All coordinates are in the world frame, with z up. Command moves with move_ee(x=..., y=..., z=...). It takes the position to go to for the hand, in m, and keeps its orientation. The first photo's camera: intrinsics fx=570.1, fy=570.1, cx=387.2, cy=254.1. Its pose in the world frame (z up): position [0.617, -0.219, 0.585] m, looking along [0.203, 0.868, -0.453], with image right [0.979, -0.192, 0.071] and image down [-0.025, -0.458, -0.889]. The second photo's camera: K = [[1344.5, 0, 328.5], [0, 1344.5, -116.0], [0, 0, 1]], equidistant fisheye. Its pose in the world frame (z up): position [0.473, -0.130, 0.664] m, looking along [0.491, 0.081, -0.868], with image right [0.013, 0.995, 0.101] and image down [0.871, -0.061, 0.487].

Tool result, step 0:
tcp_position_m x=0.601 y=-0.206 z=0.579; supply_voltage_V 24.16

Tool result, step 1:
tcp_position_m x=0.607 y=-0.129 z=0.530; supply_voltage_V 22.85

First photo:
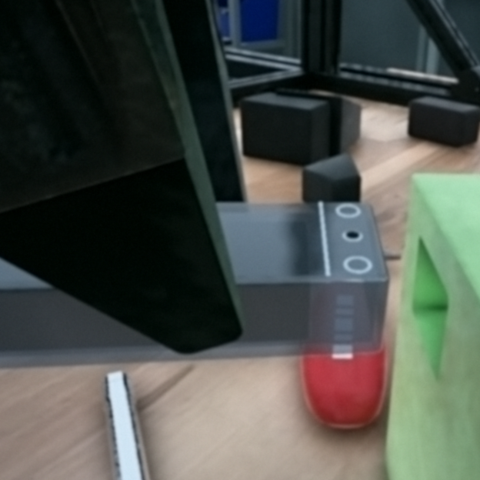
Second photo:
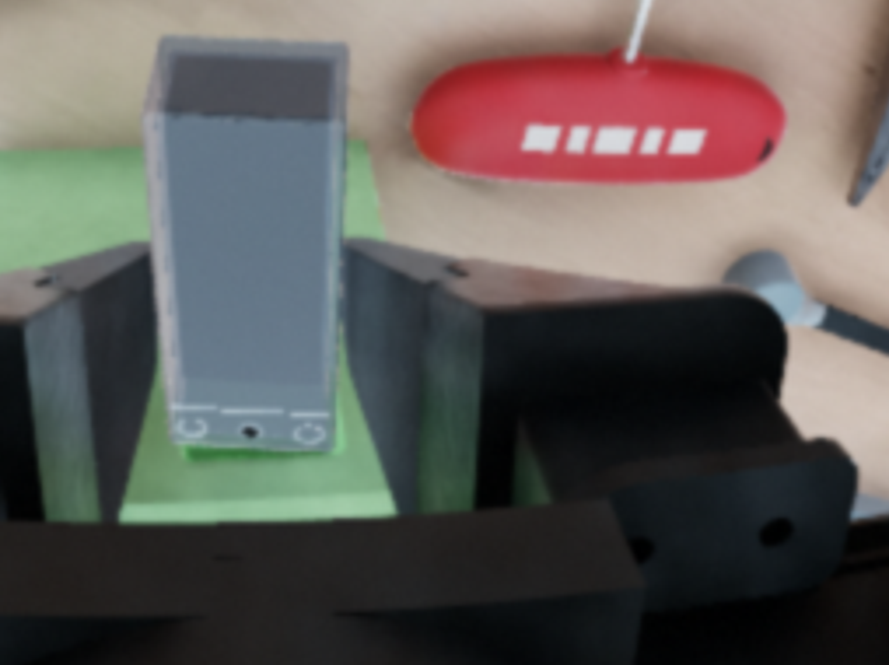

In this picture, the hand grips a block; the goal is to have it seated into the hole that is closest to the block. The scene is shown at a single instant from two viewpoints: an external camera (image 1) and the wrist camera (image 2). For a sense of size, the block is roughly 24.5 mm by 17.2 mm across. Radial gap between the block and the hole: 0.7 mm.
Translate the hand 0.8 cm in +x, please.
move_ee(x=0.615, y=-0.129, z=0.530)

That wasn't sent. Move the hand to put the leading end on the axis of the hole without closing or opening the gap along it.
move_ee(x=0.607, y=-0.128, z=0.523)
